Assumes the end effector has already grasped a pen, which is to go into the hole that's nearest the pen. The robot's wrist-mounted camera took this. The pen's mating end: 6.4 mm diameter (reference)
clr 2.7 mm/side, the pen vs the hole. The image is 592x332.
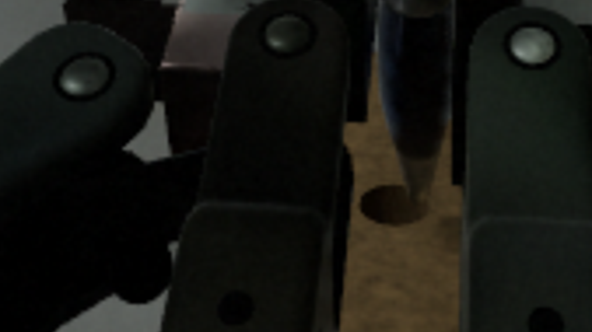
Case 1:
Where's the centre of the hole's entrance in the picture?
(394, 204)
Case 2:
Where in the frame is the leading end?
(418, 199)
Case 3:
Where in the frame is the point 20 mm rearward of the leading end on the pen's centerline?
(418, 124)
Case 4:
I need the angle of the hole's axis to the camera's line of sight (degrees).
57
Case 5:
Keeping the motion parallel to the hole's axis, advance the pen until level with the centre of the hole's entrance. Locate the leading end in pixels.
(416, 232)
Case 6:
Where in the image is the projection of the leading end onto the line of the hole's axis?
(396, 172)
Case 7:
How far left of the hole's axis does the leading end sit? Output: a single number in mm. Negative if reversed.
-3.9
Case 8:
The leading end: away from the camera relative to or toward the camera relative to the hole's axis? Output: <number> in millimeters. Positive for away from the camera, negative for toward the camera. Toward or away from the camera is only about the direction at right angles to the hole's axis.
-7.3
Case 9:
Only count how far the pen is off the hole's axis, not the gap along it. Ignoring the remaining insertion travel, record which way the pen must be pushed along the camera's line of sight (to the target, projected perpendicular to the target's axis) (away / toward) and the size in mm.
Away, 7.3 mm
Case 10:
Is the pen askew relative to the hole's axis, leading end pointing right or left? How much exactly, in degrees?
2 degrees right
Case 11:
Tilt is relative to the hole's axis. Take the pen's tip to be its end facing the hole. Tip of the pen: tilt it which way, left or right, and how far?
2° to the left
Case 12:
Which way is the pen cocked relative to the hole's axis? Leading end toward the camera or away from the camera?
away
